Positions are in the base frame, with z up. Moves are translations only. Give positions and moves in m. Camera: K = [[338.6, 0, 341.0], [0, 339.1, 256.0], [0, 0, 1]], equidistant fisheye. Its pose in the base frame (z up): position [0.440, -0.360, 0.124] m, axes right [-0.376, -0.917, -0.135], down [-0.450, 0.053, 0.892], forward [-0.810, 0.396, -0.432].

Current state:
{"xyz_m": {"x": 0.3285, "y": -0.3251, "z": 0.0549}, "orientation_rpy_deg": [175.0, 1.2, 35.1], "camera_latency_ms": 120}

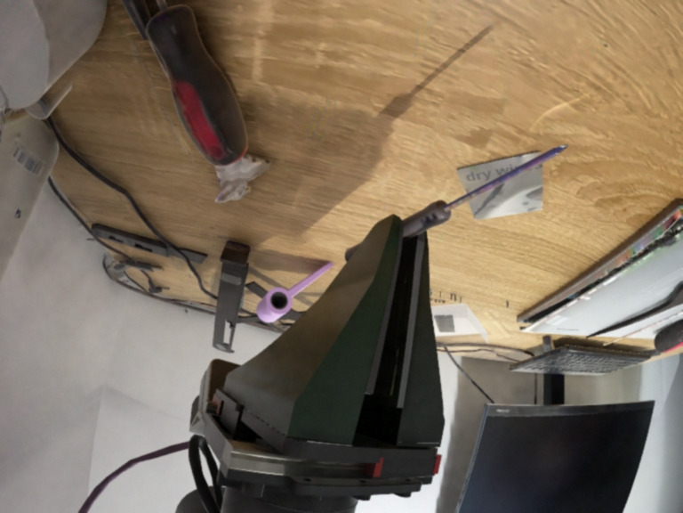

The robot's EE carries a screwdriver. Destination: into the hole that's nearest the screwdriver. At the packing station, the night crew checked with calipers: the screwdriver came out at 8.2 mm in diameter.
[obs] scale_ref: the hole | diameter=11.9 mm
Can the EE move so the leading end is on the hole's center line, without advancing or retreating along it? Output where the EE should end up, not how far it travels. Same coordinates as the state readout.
{"x": 0.3305, "y": -0.3232, "z": 0.0455}
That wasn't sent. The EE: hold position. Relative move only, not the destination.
{"x": 0.0000, "y": 0.0000, "z": 0.0000}
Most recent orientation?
[175.0, 1.2, 35.1]
